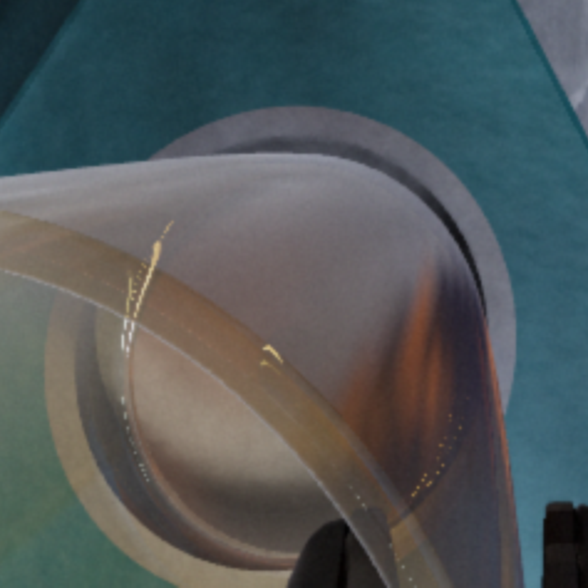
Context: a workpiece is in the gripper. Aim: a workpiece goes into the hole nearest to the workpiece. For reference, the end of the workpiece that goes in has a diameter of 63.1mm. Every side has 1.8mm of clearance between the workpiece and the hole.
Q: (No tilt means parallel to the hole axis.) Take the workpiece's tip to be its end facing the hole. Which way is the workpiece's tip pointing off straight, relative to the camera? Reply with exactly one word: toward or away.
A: away
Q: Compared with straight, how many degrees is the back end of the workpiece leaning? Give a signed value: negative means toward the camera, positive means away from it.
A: -7°
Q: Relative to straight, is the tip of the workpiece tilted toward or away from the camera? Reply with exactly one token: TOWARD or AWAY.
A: AWAY
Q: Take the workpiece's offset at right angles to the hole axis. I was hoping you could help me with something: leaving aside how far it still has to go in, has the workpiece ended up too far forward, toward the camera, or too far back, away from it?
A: forward
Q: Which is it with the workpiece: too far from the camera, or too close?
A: Too close to the camera, 2.2 mm.
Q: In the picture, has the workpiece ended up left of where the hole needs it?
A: No
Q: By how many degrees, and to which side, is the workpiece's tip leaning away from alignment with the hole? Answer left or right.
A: 11 degrees, right
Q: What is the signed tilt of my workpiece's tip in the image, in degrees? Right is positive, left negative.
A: 11°
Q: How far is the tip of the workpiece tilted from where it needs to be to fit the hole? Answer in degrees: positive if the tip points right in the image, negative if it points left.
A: +11°
